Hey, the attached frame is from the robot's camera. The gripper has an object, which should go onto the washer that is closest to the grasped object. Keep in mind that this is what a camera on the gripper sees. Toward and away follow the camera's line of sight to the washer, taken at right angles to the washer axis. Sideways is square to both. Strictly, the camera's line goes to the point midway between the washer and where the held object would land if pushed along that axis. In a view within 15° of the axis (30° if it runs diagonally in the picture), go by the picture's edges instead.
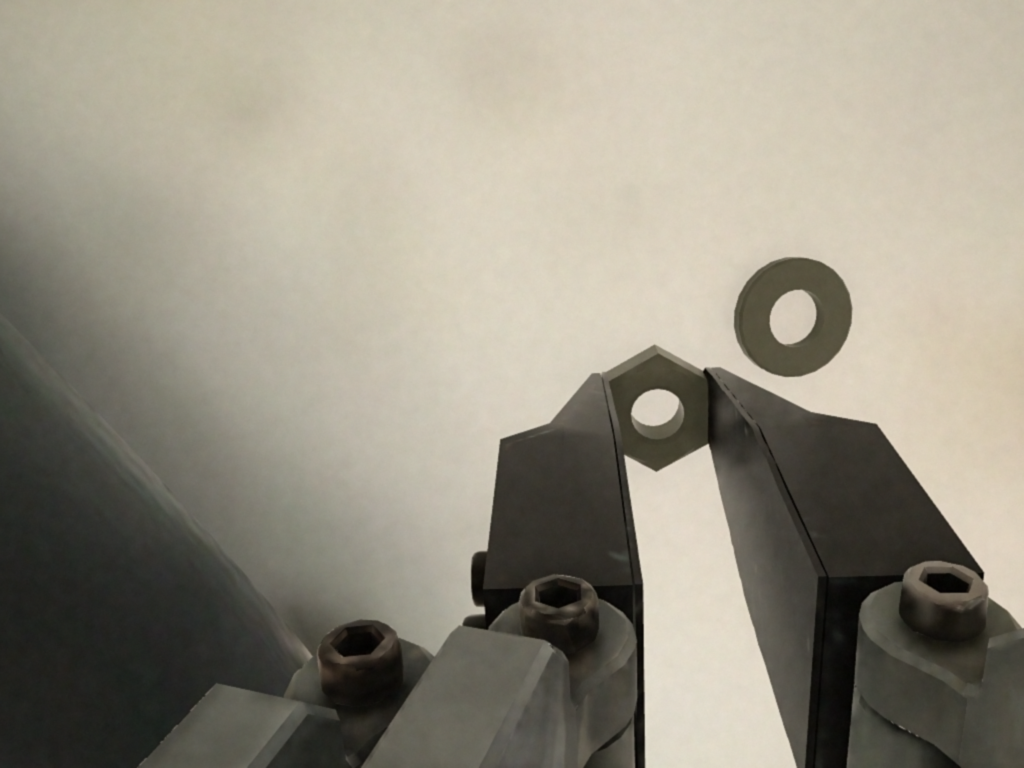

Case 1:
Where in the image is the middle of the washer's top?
(797, 318)
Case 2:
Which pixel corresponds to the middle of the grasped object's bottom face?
(653, 400)
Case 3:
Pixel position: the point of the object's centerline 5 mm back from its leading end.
(656, 412)
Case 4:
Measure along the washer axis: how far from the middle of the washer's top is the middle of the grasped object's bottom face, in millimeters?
7.6 mm
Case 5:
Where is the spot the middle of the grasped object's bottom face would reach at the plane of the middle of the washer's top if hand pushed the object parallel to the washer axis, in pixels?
(637, 389)
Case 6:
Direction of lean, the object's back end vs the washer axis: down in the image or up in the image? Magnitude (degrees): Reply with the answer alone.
down, 9°
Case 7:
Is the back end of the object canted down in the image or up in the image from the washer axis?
down
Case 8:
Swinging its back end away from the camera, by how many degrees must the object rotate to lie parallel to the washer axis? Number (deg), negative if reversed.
+9
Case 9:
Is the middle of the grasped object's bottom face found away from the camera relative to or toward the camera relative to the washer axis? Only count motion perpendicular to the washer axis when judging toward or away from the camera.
toward
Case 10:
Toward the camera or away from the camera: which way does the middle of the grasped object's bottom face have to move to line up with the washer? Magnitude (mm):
away, 16.9 mm
